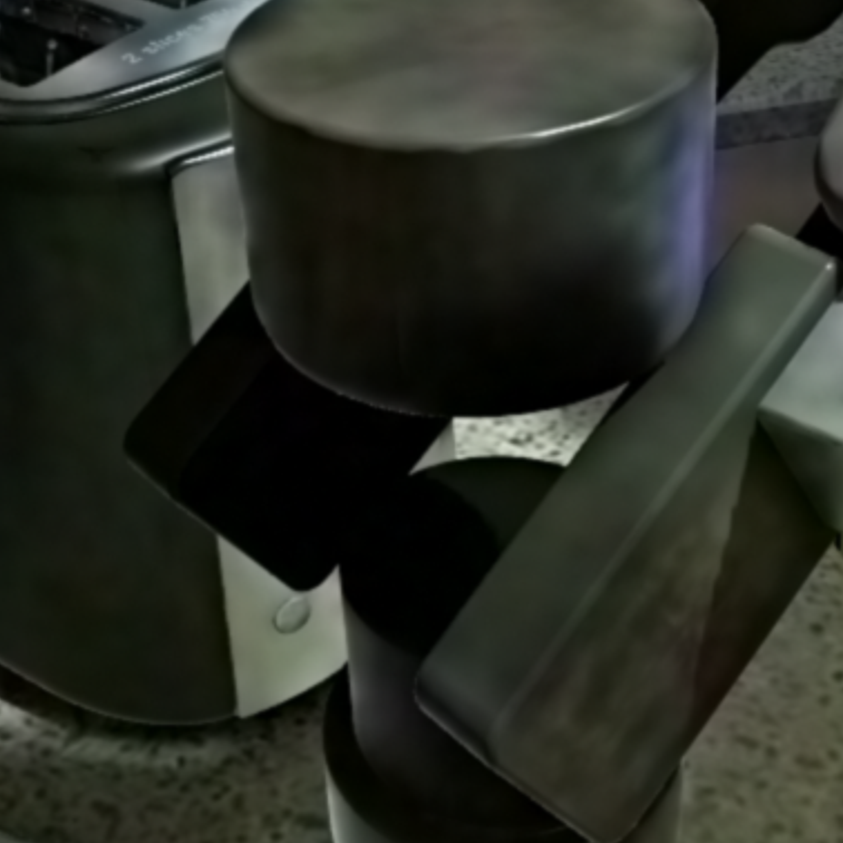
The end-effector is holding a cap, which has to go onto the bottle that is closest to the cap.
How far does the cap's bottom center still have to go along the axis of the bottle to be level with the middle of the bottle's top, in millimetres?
27.2 mm
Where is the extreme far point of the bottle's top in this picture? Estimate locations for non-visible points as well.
(491, 450)
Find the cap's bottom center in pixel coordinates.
(479, 291)
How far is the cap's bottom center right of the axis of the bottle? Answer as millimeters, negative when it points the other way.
-0.5
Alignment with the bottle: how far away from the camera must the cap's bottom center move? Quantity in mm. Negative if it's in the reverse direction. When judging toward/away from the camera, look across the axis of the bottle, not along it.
5.5
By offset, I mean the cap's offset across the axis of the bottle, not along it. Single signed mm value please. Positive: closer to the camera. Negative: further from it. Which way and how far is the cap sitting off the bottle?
5.5
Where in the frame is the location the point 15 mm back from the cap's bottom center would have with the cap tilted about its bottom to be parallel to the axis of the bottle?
(471, 88)
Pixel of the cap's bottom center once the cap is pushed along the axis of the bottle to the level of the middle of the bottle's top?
(490, 597)
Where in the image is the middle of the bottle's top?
(495, 549)
